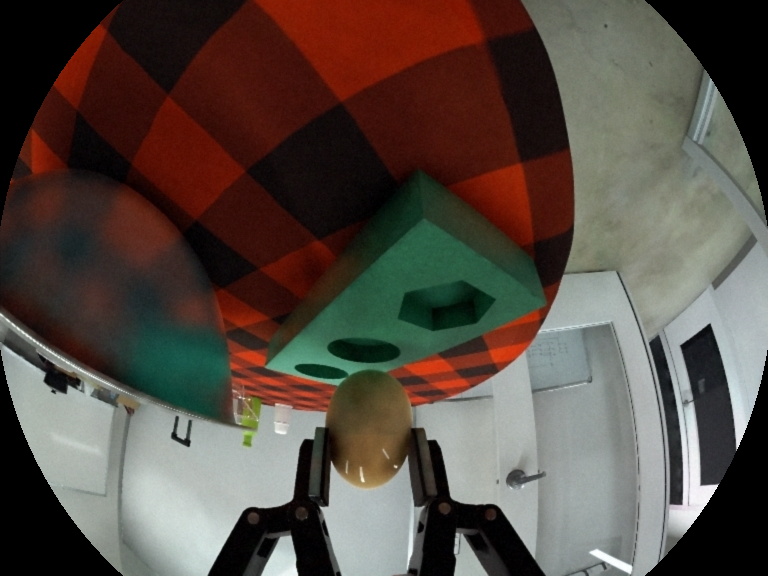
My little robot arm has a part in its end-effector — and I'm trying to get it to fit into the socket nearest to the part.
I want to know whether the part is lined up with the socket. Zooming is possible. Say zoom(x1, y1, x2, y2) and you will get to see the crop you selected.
zoom(280, 300, 500, 520)
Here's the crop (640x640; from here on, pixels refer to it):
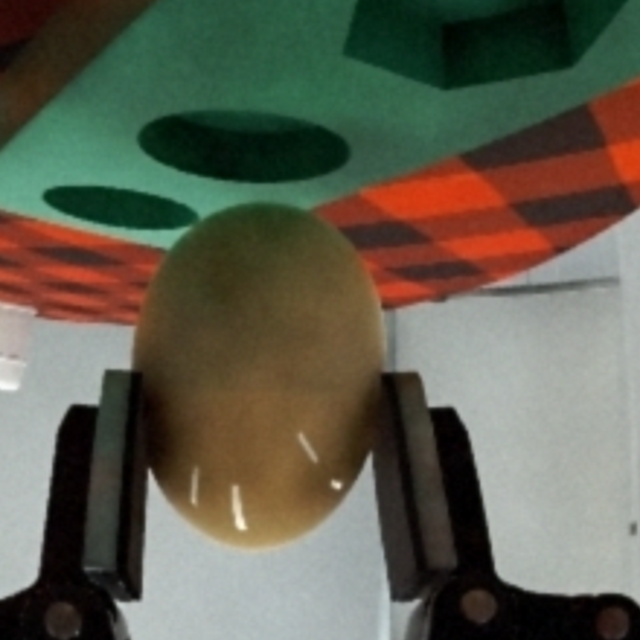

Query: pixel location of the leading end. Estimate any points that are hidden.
[270, 202]

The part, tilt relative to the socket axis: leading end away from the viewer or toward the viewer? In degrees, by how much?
Toward, 12 degrees

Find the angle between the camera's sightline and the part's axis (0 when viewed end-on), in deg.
86 degrees

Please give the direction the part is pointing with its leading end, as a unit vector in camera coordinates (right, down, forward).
[0.06, -0.93, 0.36]

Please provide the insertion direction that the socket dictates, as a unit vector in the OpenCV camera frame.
[0.04, -0.83, 0.55]

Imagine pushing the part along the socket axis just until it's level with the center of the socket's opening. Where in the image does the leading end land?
[273, 152]

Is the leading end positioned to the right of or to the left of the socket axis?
Right

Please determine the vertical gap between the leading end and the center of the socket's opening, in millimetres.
9.6 mm

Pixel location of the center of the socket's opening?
[243, 151]

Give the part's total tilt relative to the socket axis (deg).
12 degrees
